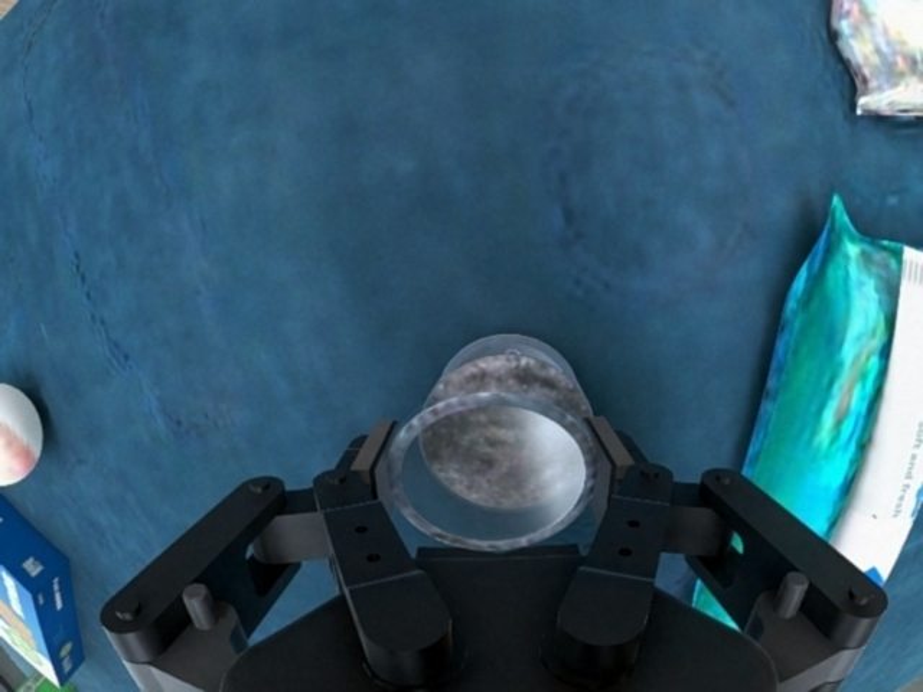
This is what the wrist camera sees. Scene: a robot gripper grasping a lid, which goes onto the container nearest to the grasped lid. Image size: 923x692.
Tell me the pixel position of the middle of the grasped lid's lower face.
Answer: (492, 469)

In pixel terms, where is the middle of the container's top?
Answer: (506, 437)

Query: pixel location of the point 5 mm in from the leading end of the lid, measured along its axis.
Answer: (492, 480)

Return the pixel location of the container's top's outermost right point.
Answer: (594, 442)

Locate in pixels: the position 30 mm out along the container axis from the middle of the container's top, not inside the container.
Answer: (504, 486)

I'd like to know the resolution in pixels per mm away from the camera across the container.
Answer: 2.7

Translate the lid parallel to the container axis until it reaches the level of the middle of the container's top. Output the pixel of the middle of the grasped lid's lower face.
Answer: (495, 440)

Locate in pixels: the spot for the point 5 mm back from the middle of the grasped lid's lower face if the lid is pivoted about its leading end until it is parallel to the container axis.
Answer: (491, 478)

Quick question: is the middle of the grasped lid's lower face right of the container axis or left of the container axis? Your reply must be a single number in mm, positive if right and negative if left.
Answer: -3.8

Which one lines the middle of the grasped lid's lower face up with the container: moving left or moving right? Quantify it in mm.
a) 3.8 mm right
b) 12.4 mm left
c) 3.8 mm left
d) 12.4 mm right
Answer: a

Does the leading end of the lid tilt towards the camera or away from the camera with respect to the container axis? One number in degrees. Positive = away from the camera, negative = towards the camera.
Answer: -10

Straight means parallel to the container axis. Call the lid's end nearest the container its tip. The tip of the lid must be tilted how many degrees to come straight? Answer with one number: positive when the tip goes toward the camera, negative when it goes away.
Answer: -10°

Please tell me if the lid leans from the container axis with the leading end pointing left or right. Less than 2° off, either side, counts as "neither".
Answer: left

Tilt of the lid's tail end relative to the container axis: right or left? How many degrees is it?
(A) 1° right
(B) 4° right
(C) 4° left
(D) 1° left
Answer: B

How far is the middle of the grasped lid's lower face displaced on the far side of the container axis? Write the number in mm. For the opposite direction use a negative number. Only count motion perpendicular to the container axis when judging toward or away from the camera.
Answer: +1.2

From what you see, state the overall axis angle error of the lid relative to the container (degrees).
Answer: 11
